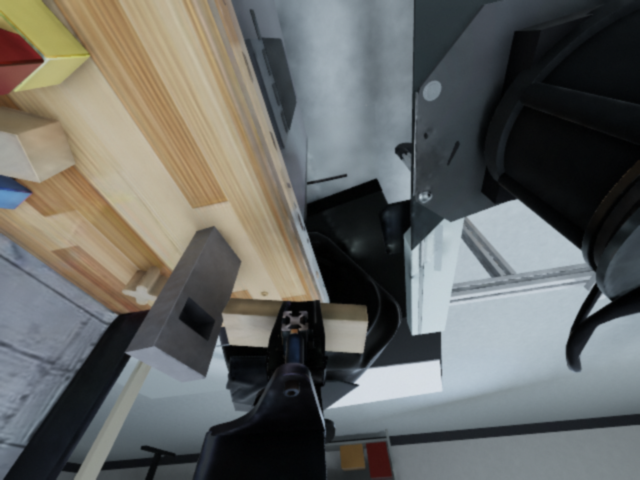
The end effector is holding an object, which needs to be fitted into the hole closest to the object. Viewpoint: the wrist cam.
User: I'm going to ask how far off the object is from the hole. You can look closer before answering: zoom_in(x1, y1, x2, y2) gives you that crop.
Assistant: zoom_in(170, 170, 420, 420)
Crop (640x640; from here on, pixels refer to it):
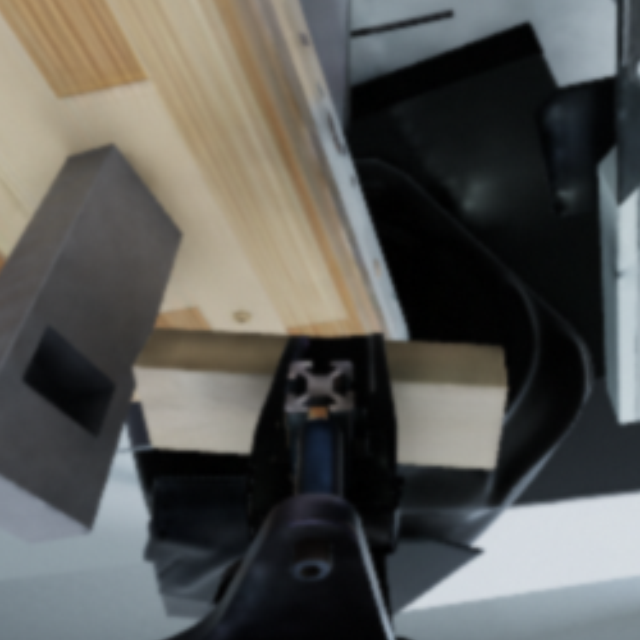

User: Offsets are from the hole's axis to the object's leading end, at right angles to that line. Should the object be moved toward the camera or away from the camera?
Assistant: toward the camera

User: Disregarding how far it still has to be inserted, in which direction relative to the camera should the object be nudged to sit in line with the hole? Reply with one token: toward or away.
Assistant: toward

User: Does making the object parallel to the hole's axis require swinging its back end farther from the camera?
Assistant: No

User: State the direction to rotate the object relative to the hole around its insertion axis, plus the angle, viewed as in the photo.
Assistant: counterclockwise, 13.2°

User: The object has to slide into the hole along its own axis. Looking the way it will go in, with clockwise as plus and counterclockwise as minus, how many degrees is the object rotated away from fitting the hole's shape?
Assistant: +13.2°

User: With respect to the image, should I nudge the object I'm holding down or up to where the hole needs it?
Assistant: up

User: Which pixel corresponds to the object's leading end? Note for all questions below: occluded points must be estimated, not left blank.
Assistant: (152, 387)

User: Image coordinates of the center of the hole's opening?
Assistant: (73, 382)

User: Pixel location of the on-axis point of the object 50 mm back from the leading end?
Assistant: (343, 402)

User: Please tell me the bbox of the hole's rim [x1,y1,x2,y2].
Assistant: [21, 324, 115, 438]

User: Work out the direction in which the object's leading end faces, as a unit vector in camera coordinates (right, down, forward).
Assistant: [-1.00, -0.05, 0.07]

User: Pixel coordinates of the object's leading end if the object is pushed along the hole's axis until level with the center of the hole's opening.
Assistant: (81, 403)
